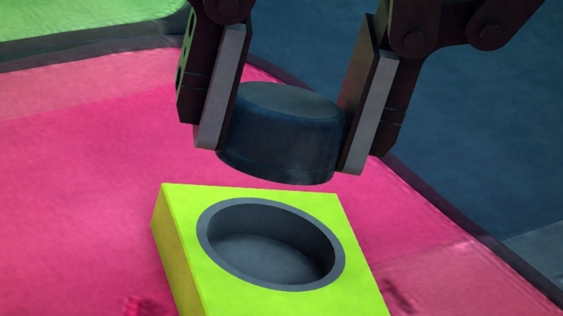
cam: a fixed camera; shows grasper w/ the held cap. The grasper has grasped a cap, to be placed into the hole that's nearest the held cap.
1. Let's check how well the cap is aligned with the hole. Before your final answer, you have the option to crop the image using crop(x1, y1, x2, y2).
crop(60, 6, 370, 316)
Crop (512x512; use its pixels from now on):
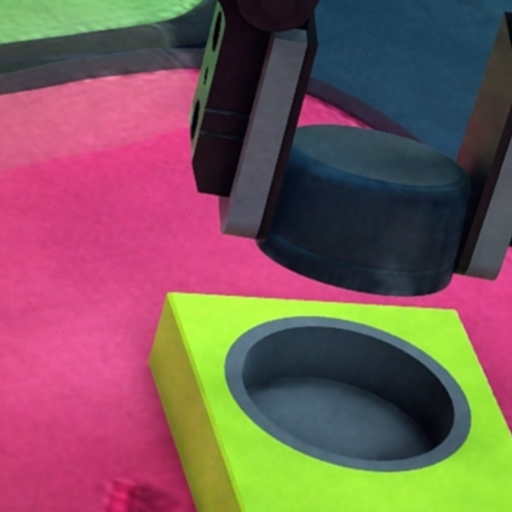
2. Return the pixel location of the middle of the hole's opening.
(348, 392)
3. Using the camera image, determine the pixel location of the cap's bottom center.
(351, 260)
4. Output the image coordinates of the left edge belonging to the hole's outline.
(243, 359)
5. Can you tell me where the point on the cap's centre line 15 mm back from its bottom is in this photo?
(373, 170)
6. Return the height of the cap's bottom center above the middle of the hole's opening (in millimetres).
28.1 mm
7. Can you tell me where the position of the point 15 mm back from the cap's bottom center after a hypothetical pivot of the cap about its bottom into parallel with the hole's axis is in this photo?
(375, 181)
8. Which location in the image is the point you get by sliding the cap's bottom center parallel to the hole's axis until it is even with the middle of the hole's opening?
(309, 401)
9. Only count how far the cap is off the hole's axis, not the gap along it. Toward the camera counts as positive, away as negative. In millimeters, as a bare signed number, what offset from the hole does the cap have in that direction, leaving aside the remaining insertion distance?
5.8
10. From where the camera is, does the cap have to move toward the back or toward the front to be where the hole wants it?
back
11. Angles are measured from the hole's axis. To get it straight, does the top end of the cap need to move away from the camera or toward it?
Toward
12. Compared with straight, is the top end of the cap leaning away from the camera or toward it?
Away
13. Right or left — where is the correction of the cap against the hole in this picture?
Right
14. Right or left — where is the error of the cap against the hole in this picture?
Left
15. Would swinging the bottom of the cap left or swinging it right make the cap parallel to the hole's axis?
left
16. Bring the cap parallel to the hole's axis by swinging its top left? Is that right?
no
